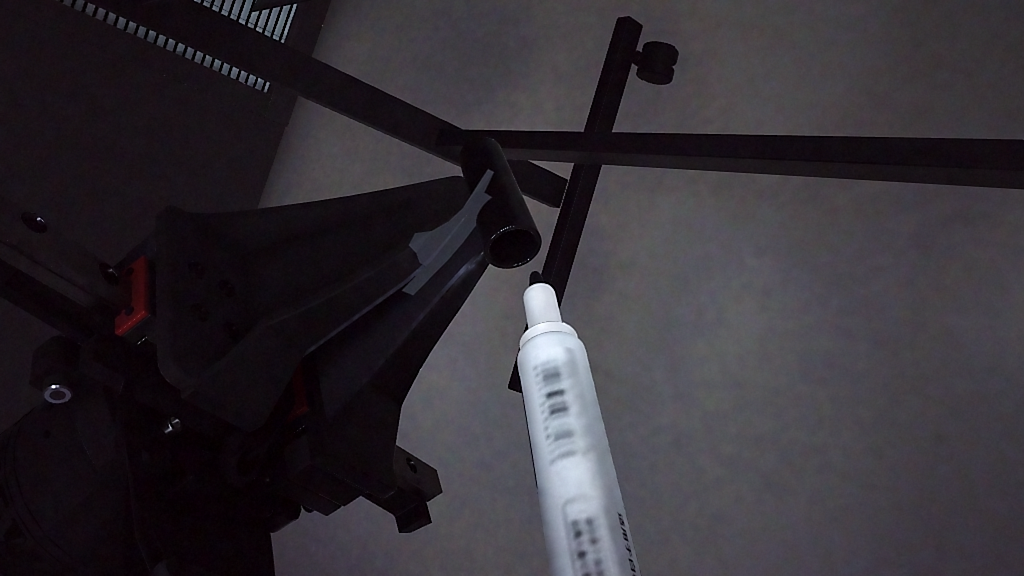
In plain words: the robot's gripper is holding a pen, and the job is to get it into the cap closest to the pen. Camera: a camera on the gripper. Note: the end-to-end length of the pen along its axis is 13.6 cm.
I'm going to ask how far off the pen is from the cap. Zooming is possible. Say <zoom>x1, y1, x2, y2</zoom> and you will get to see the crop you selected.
<zoom>410, 200, 600, 390</zoom>
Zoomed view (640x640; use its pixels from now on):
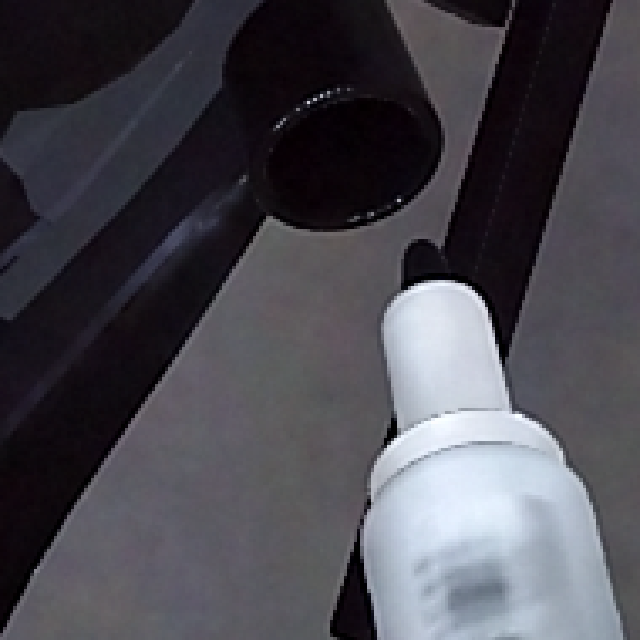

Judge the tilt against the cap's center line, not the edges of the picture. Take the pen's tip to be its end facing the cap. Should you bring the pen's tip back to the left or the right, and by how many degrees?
The left, 6°

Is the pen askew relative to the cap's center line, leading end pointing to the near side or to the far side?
far side

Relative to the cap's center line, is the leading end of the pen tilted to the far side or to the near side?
far side

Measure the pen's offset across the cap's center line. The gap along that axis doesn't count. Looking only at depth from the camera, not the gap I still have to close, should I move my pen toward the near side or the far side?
Toward the near side.

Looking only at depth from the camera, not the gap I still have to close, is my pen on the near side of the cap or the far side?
It's on the far side.

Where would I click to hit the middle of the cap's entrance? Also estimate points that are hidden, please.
(348, 162)

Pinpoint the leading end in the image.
(419, 244)

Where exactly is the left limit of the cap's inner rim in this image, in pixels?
(270, 191)

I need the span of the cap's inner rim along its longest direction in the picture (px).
165

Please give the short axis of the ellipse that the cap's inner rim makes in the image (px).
113

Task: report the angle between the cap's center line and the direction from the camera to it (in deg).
46

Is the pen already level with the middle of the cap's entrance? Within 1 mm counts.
no

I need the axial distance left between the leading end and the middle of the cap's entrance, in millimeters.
7.2

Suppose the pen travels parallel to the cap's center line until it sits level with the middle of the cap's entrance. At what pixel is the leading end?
(392, 174)
